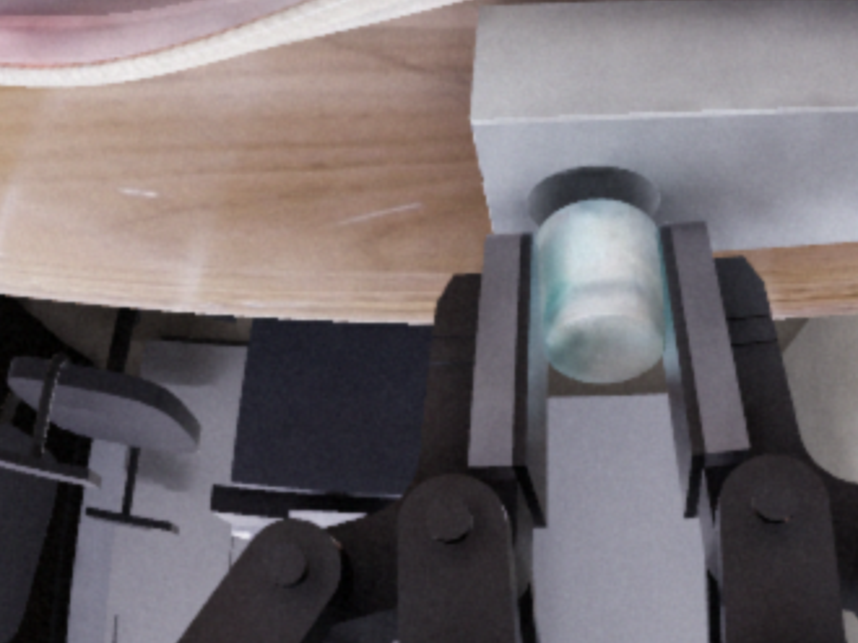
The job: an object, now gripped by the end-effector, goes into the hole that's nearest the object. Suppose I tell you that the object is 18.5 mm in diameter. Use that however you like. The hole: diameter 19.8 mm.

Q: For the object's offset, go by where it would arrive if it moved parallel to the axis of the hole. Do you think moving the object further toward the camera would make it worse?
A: No
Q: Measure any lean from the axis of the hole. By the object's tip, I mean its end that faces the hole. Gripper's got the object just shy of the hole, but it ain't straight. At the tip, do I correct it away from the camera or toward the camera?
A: Toward
